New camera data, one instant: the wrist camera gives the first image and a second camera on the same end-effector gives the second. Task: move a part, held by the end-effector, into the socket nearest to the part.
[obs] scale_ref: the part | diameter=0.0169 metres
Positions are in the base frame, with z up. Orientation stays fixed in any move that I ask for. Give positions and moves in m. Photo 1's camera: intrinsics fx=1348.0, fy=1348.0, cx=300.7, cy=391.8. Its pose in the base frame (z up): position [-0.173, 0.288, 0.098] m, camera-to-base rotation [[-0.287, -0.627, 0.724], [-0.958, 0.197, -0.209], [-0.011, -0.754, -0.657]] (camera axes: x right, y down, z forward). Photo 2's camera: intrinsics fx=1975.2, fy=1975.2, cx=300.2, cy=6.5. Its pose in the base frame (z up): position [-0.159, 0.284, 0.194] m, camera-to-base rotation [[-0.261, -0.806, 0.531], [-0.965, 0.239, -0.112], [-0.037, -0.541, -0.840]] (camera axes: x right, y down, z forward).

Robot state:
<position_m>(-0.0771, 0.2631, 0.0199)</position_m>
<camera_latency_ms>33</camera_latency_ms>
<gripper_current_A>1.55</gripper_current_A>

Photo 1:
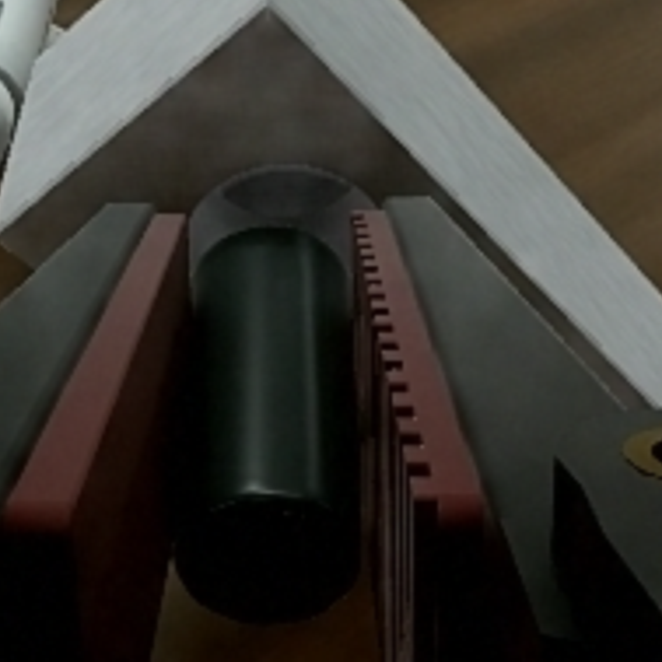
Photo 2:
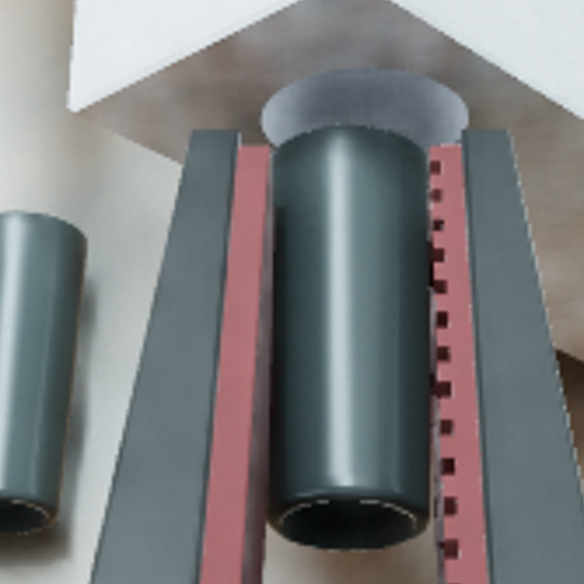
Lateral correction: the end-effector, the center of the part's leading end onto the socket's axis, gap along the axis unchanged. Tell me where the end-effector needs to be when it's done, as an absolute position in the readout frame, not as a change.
(-0.0775, 0.2615, 0.0222)
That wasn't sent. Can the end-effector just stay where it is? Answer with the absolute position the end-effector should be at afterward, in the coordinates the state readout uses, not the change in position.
(-0.0771, 0.2631, 0.0199)
